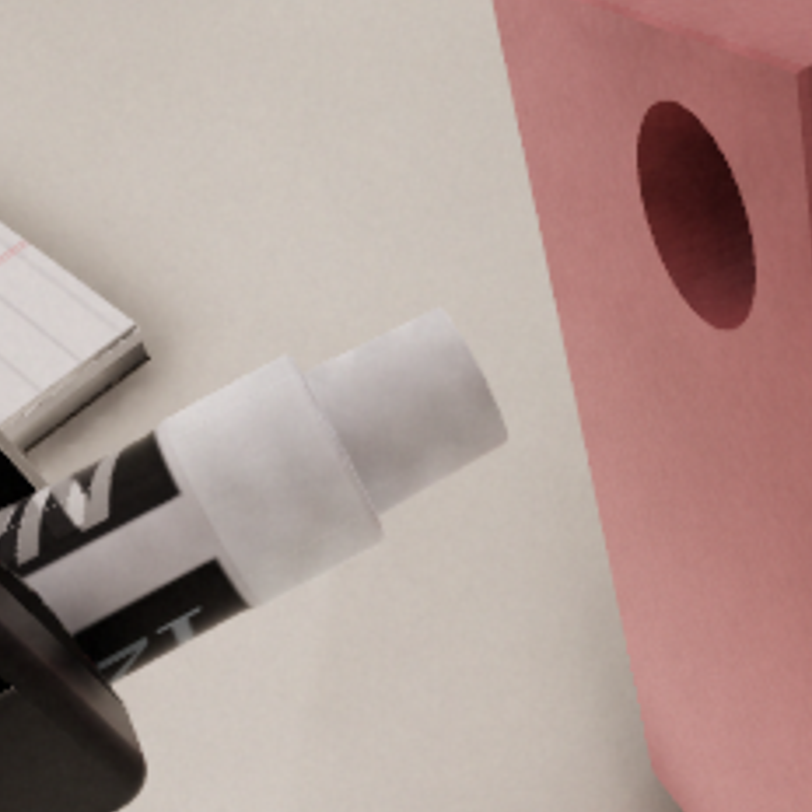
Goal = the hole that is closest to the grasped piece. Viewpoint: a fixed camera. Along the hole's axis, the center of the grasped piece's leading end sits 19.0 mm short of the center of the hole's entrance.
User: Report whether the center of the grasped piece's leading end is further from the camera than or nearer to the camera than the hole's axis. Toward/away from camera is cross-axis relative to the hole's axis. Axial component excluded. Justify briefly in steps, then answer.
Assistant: Leading end at (473, 375), hole at (693, 218)
Gap along the axis ≈ 19.0 mm
Pushed straight in, it lands at (687, 288)
Its miss has a component of 29.0 px further from the camera
Scale that way ≈ 5.1 px/mm
Offset = 29.0 / 5.1 = 5.7 mm
=> Further

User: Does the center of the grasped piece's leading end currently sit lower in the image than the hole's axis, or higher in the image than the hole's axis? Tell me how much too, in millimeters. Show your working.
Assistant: Leading end at (473, 375), hole at (693, 218)
Gap along the axis ≈ 19.0 mm
Pushed straight in, it lands at (687, 288)
Its miss has a component of 63.0 px toward the bottom of the picture
Scale that way ≈ 12.84 px/mm
Offset = 63.0 / 12.84 = 4.9 mm
=> 4.9 mm lower

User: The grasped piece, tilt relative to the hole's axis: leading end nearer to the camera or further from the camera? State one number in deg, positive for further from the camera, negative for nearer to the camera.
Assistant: -6

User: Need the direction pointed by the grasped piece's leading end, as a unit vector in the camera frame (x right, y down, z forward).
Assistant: [0.88, -0.47, -0.04]

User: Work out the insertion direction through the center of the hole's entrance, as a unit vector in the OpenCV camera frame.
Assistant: [0.92, -0.38, 0.09]

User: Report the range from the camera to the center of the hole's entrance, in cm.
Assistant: 11.6 cm

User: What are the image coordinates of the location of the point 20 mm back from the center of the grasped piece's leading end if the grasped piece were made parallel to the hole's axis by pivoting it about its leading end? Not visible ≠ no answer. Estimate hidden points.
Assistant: (241, 469)

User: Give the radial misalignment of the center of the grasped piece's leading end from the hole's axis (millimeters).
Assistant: 7.5
